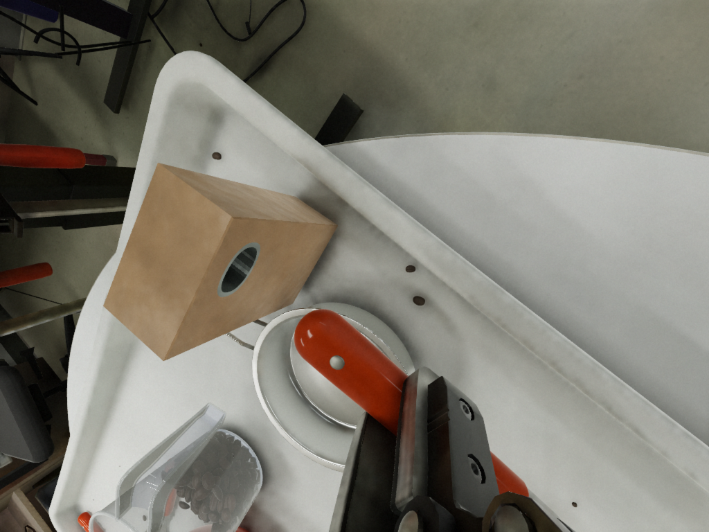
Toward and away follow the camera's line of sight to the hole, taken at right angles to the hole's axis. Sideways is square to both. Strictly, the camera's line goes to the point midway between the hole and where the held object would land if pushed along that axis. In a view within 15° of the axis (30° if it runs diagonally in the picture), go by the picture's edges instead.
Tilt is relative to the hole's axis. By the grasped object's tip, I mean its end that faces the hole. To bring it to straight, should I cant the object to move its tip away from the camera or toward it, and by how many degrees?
Tip away from the camera, 11°

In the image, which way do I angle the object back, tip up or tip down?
Tip down

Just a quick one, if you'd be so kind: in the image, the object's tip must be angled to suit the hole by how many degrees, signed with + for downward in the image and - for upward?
+3°

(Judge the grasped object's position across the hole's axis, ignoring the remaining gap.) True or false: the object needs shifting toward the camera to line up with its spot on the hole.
False

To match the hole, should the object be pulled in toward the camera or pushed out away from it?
Pushed out

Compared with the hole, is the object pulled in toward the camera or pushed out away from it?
Pulled in
